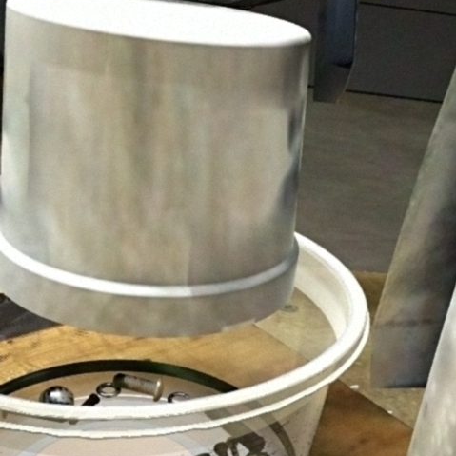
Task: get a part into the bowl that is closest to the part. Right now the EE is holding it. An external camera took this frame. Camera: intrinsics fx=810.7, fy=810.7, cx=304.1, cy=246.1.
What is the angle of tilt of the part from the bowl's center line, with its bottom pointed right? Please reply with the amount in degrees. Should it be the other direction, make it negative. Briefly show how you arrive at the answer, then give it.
Bottom at (148, 266)
50 mm back along its center line: (163, 56)
If it were straight, that would be at (162, 58)
The difference has a component of 1.0 px right
At about 4.7 px/mm, that's 1.0 / 4.7 = 0.2 mm
Its tail end leans asin(0.2 / 50) = 0° that way
So: 0
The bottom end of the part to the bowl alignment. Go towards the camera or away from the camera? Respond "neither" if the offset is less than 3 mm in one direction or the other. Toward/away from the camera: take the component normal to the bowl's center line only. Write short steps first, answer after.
Bottom at (148, 266), bowl at (127, 275)
Gap along the axis ≈ 2.5 mm
Pushed straight in, it lands at (148, 275)
Its miss has a component of 0.8 px away from the camera
Scale that way ≈ 1.86 px/mm
Offset = 0.8 / 1.86 = 0.4 mm
So: neither
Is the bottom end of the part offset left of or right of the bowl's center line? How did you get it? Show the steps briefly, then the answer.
Bottom at (148, 266), bowl at (127, 275)
Gap along the axis ≈ 2.5 mm
Pushed straight in, it lands at (148, 275)
Its miss has a component of 20.9 px right
Scale that way ≈ 4.25 px/mm
Offset = 20.9 / 4.25 = 4.9 mm
So: Right
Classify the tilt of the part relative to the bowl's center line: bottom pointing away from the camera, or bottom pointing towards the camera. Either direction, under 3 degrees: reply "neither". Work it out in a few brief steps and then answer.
Bottom at (148, 266)
50 mm back along its center line: (163, 56)
If it were straight, that would be at (162, 58)
The difference has a component of 1.7 px away from the camera
At about 0.95 px/mm, that's 1.7 / 0.95 = 1.8 mm
Its tail end leans asin(1.8 / 50) = 2° that way, so its bottom points towards the camera
So: neither
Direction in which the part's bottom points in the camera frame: [-0.13, 0.92, 0.36]
